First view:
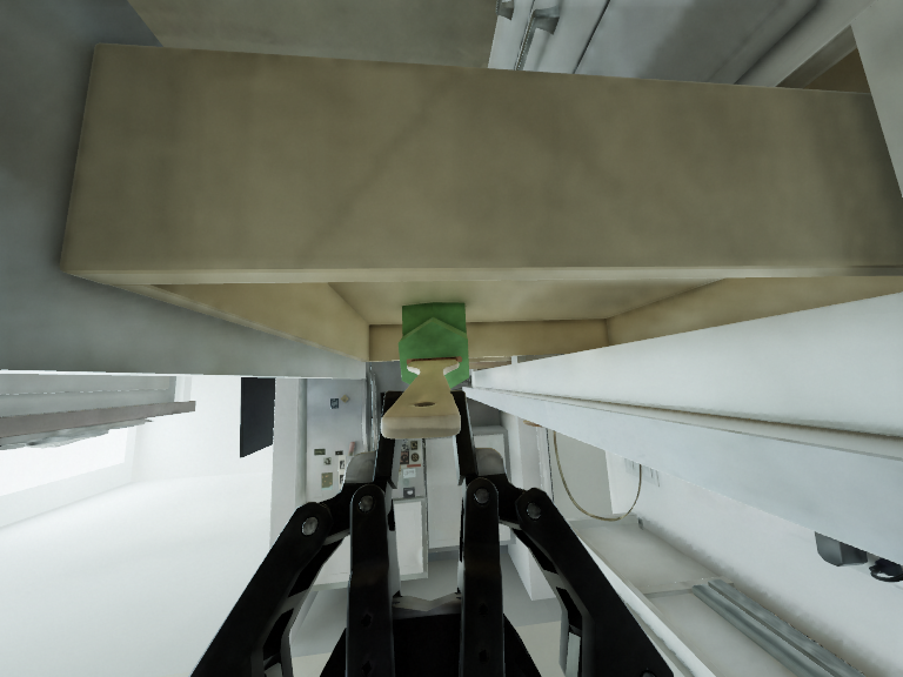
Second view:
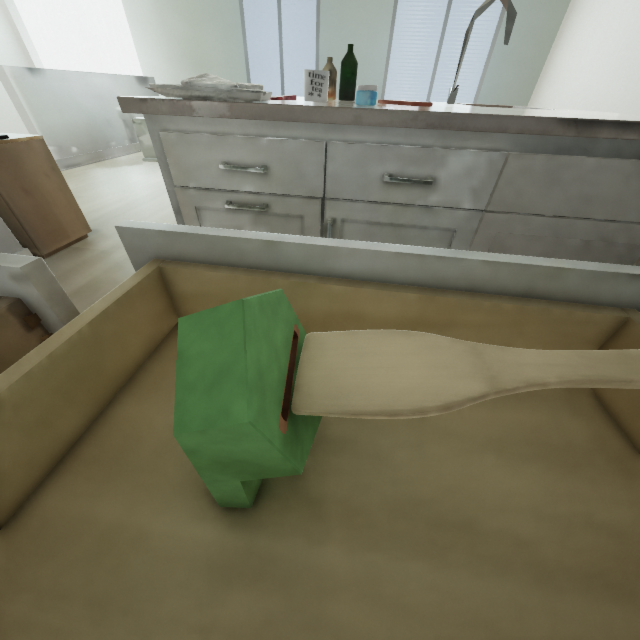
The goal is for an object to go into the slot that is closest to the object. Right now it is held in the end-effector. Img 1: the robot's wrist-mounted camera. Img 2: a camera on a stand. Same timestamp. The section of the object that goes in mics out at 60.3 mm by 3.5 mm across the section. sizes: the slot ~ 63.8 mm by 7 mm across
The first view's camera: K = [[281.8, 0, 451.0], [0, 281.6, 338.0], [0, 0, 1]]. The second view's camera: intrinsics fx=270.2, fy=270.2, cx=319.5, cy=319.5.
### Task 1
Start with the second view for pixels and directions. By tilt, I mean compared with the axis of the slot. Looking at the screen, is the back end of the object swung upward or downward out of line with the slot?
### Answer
downward

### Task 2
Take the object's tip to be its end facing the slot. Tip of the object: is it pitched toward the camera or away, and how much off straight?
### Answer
Toward, 8°
